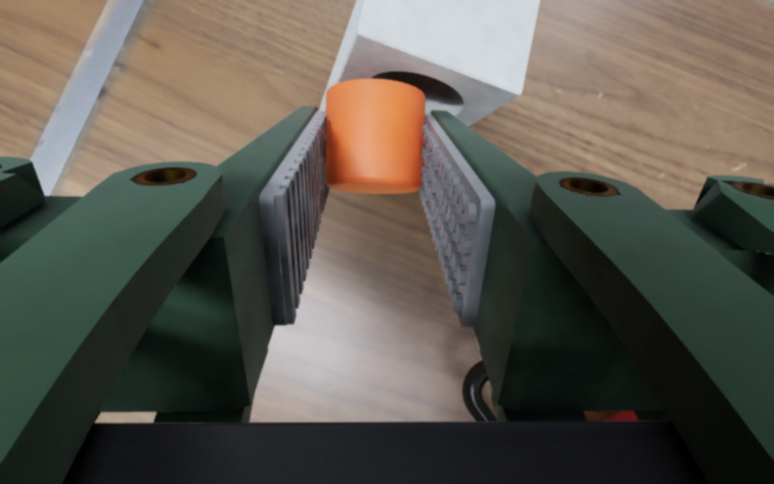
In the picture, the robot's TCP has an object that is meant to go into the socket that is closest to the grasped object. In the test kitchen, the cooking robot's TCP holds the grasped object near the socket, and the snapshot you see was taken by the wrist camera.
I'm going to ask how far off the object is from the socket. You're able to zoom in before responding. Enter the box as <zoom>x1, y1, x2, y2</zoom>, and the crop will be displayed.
<zoom>250, 0, 520, 270</zoom>
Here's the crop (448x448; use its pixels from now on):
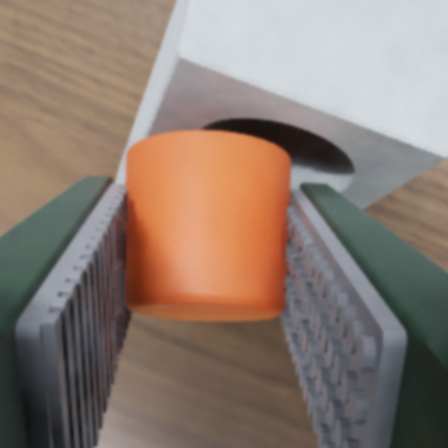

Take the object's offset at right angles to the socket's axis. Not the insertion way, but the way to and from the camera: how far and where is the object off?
1.2 mm too close to the camera

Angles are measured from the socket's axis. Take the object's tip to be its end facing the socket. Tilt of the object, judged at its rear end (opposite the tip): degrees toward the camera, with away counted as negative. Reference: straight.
-5°

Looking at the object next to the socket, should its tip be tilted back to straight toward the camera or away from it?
Its tip should be tilted back away from the camera.

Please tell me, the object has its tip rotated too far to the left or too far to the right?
Too far to the left.

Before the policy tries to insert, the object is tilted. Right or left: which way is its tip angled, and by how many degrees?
Left, 11 degrees
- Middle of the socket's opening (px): (272, 162)
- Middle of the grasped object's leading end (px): (209, 161)
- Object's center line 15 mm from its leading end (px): (206, 251)
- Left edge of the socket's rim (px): (192, 142)
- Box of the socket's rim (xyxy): [192, 118, 355, 198]
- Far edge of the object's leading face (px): (205, 186)
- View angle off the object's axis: 71 degrees
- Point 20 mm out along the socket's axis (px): (247, 275)
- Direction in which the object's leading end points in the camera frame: [0.03, -1.00, -0.01]
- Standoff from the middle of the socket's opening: 3.0 mm
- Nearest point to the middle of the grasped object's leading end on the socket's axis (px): (269, 179)
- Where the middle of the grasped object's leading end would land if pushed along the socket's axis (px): (212, 144)
